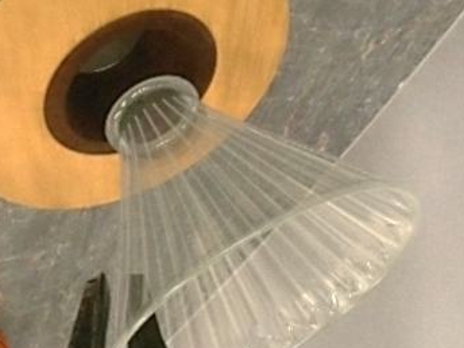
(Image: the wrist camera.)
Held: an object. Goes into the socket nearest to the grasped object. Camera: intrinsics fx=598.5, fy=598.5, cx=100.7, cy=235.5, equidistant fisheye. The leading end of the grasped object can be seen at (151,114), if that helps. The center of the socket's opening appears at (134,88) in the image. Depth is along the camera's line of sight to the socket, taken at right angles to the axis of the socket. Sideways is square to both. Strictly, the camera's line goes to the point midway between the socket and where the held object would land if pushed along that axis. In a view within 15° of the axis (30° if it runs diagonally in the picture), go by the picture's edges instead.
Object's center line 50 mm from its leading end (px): (223,227)
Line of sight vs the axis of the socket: 50°
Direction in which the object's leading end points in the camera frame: [-0.37, -0.76, 0.54]
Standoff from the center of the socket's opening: 4.3 mm
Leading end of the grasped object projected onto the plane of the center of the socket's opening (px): (145,106)
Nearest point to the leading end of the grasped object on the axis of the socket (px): (140,97)
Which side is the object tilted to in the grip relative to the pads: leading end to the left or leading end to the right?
Left
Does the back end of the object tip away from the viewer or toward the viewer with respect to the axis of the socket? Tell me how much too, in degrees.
Toward, 3°
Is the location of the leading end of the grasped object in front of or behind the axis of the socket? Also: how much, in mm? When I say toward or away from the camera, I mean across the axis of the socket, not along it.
Behind, 10.9 mm
